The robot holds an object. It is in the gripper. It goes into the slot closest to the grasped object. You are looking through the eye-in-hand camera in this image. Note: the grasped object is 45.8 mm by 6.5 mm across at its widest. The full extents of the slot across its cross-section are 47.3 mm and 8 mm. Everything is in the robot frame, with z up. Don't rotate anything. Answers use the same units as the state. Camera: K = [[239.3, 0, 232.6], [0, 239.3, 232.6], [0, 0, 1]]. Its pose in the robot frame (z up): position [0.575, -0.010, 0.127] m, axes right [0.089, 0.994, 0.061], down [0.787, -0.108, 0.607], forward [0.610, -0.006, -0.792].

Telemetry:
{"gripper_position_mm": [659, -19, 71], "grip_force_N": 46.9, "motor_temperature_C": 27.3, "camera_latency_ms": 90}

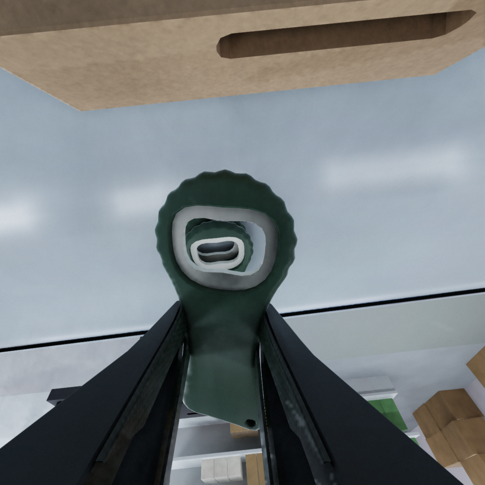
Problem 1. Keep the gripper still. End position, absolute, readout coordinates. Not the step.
[659, -19, 71]

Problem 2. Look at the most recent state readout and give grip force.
46.9 N
